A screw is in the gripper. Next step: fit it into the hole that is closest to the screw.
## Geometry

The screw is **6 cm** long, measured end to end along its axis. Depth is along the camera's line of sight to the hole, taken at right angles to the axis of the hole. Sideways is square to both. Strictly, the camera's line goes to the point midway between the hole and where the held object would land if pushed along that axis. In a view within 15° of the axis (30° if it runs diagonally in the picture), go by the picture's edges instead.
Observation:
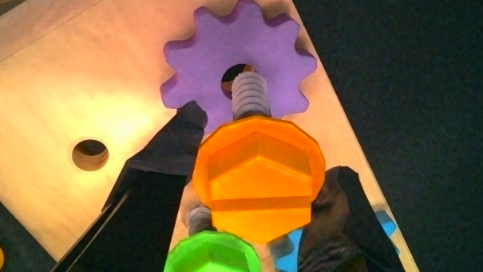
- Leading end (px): (249, 85)
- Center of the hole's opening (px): (240, 82)
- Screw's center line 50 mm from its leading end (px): (258, 180)
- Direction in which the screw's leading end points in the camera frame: [0.03, -0.54, 0.84]
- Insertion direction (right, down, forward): [-0.16, -0.43, 0.89]
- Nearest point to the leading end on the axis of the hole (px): (243, 87)
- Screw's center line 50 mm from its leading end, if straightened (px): (296, 160)
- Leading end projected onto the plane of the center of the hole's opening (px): (246, 80)
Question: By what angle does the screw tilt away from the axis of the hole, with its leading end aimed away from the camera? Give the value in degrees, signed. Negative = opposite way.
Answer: 0
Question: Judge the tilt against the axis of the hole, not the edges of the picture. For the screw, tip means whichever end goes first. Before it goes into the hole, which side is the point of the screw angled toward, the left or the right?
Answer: It's angled toward the right.
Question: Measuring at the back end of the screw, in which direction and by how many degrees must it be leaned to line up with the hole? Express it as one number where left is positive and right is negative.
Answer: -12°
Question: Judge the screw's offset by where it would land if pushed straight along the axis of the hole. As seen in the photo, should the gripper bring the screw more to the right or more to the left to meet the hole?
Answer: It should bring it more to the left.
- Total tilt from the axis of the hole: 12°
